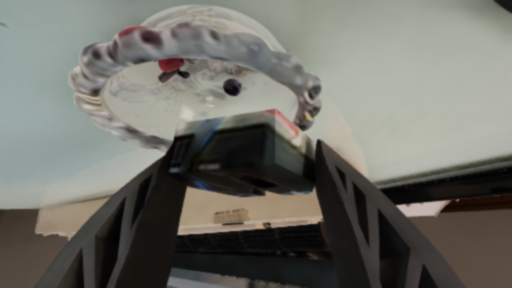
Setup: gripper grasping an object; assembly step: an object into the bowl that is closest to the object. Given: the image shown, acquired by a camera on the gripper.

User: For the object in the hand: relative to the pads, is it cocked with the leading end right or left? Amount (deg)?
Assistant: 0°
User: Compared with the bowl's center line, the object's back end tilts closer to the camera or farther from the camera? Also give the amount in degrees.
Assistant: 3° closer
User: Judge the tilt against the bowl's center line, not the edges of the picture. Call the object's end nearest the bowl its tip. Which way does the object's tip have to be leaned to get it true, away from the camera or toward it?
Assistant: Toward
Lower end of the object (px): (253, 144)
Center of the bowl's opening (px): (210, 125)
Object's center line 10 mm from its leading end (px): (253, 168)
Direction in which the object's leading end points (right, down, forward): [0.00, -0.92, 0.39]
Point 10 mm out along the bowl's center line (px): (209, 149)
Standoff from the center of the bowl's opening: 8.5 mm
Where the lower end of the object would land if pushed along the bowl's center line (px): (252, 125)
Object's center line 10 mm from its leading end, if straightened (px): (254, 169)
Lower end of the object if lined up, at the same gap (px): (209, 145)
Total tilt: 4°
